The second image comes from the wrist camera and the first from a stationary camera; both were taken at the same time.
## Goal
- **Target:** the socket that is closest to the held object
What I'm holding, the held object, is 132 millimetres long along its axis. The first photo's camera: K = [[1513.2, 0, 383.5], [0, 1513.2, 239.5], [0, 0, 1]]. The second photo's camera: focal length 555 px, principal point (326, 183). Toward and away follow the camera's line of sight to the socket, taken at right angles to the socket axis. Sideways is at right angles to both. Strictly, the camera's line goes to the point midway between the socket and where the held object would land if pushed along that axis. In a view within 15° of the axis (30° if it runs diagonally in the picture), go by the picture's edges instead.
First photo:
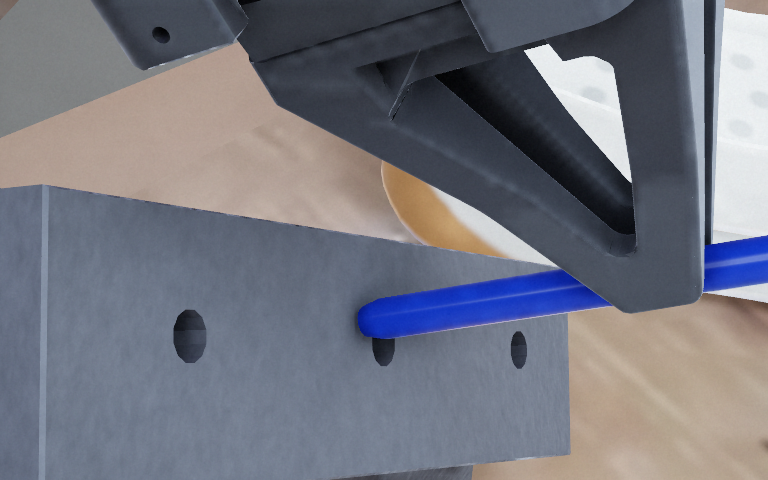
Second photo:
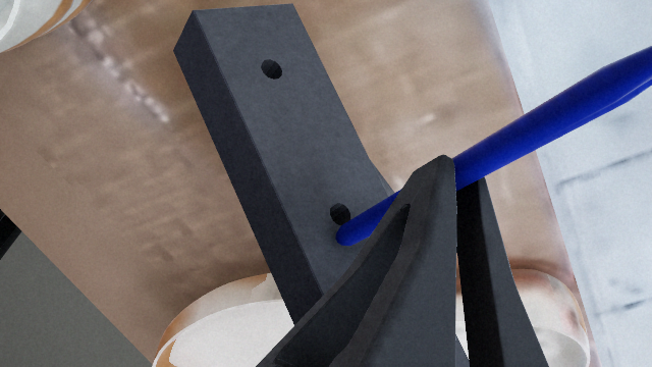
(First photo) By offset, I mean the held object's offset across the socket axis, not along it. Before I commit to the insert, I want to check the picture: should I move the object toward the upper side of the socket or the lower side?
Move it toward the lower side in the picture.
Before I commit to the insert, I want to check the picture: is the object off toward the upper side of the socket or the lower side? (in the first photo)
It's off toward the upper side in the picture.
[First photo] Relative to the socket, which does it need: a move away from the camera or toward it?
away
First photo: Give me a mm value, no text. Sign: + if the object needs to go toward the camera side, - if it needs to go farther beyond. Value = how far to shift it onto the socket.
-8
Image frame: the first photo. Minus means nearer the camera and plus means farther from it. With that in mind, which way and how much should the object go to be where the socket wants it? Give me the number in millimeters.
+8 mm
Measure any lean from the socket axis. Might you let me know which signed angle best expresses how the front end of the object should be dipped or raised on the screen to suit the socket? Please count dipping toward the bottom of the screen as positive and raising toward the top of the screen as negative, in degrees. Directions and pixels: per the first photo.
-6°
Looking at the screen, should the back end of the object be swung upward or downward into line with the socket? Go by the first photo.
downward
